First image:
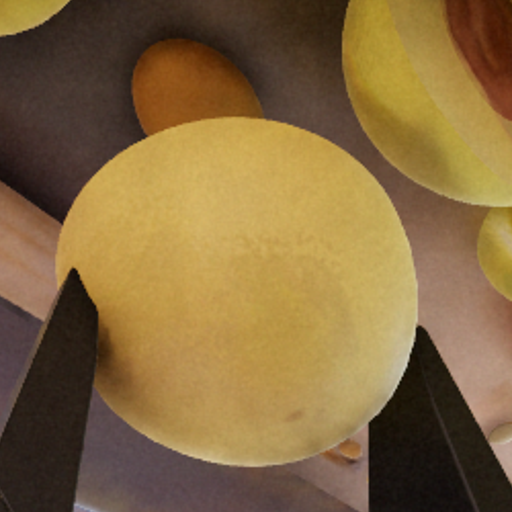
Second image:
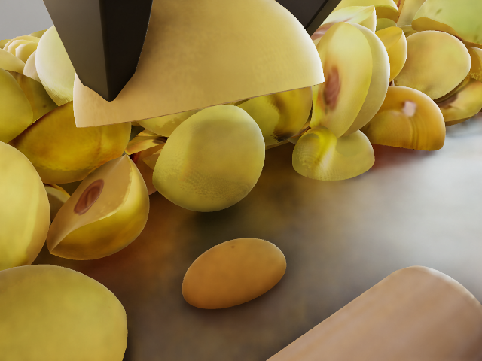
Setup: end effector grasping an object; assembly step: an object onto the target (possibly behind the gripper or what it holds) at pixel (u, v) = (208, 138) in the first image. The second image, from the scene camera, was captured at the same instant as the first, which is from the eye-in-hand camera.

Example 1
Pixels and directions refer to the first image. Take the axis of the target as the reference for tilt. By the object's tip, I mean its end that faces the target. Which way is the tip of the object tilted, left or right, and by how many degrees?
Left, 4 degrees
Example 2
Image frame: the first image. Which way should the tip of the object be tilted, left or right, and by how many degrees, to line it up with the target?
Right, 4 degrees
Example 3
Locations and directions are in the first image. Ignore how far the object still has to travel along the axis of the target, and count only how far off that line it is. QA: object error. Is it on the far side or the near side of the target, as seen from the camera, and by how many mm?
Far side, 2 mm
